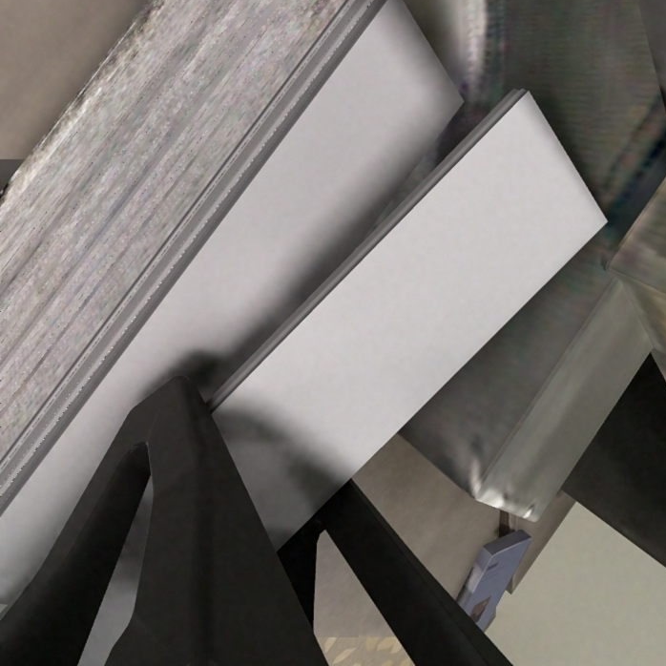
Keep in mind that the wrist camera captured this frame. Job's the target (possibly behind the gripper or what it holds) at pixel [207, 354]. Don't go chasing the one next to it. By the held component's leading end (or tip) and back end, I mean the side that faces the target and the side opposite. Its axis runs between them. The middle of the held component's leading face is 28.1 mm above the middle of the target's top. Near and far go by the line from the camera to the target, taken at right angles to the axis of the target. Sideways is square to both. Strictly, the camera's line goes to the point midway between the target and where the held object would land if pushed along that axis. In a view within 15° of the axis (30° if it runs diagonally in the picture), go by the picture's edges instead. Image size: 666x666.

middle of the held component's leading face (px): (279, 437)
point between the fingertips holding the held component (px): (238, 432)
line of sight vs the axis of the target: 42.5°
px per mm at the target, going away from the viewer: 3.4
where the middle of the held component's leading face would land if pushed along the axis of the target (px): (211, 366)
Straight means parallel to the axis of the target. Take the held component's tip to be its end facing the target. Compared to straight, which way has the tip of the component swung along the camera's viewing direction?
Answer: Away from the camera
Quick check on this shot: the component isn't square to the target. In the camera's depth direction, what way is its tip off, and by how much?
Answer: Away from the camera, 10.9°
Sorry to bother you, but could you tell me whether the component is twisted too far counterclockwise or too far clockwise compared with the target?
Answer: Clockwise
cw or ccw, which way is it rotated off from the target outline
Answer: cw
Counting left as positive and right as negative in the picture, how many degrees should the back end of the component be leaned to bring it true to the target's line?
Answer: -12.1°
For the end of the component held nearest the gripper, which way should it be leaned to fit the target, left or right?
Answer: right
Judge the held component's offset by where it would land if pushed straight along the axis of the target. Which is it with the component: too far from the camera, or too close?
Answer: Too far from the camera, 3.3 mm.
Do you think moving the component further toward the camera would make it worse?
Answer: No
